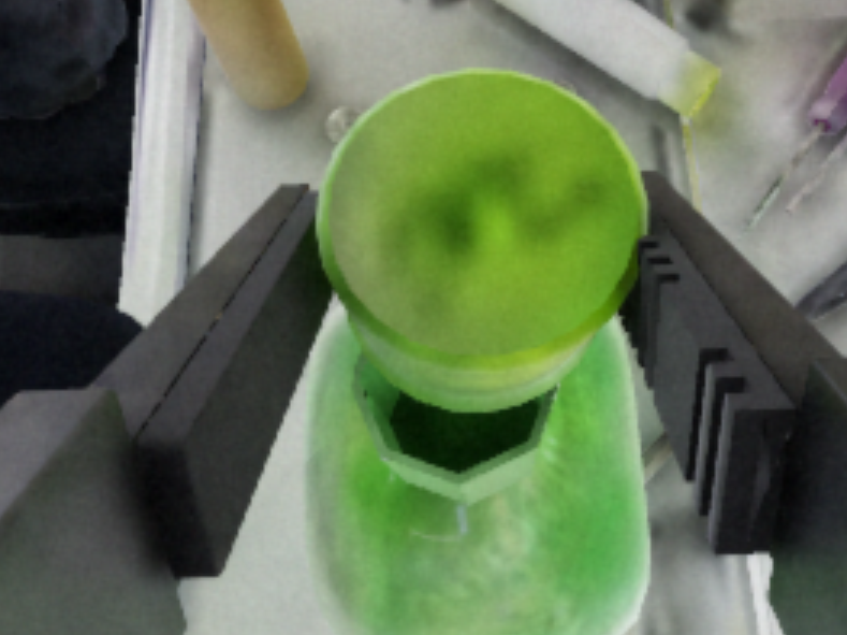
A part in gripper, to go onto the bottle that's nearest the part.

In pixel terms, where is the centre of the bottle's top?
[455, 375]
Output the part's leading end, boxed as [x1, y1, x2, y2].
[346, 166, 603, 413]
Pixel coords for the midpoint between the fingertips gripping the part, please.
[472, 226]
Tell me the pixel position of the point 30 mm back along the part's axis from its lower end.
[466, 203]
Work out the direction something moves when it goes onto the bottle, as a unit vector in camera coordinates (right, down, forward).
[0.00, 0.31, 0.95]
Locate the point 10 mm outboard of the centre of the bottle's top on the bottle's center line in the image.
[451, 356]
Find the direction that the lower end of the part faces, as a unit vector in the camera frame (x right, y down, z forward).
[0.00, 0.23, 0.97]
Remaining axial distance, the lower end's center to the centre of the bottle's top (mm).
Can't tell exactly when looking along the axis: probably 0 to 9 mm. A side view would settle it.
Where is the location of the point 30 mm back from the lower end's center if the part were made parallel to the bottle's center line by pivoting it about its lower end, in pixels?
[464, 179]
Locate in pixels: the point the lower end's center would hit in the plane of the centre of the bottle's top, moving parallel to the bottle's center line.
[475, 295]
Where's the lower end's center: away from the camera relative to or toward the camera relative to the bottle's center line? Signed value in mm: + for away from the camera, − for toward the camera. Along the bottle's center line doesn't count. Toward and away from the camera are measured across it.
11.7
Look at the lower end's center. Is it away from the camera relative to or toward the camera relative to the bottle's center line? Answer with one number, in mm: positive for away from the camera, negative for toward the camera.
11.7
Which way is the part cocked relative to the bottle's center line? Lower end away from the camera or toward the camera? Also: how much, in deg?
Away, 5 deg
